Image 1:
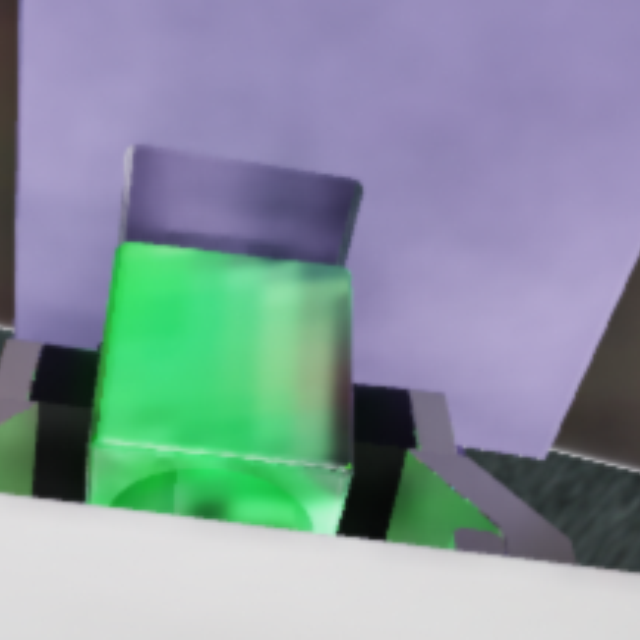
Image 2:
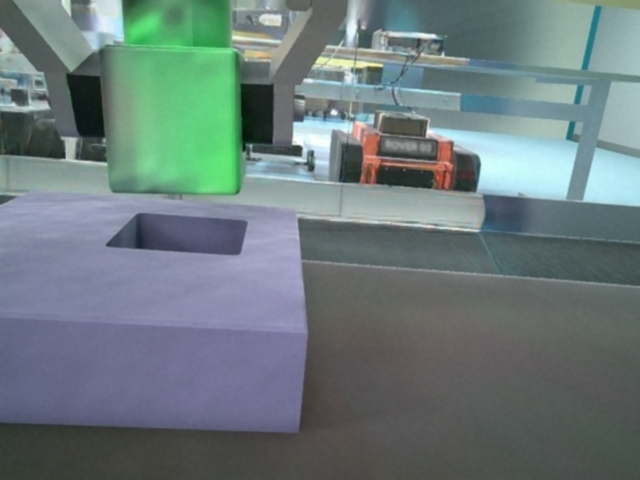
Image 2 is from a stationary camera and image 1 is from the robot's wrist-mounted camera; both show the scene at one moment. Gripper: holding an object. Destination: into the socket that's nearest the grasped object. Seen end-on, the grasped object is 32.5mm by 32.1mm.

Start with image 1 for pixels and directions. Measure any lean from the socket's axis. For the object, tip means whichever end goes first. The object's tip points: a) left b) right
a
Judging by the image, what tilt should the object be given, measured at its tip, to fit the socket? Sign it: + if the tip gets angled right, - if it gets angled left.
3°
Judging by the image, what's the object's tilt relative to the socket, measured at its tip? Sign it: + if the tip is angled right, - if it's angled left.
-3°
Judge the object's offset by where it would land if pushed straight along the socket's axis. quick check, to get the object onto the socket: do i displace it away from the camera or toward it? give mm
toward the camera, 3 mm
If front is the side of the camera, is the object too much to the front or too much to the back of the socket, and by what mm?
Too much to the back, 3 mm.
